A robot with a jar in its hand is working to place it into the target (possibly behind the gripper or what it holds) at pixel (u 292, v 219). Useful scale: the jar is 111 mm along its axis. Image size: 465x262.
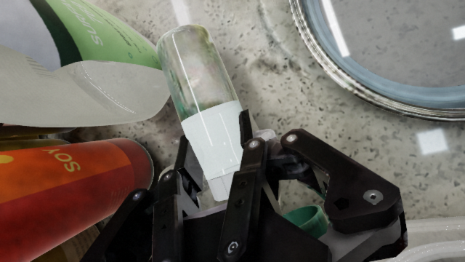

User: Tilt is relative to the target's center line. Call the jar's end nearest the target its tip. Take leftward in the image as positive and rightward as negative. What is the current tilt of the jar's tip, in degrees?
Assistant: 6°
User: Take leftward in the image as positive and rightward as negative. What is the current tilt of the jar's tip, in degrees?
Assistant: 6°
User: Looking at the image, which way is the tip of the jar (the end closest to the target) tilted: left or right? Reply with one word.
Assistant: left
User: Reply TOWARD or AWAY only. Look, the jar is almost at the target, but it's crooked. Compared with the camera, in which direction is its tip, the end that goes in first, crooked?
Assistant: AWAY
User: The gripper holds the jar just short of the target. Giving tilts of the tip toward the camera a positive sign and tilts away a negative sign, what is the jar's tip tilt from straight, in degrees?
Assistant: -3°
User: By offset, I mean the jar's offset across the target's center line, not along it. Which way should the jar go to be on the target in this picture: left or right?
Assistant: right
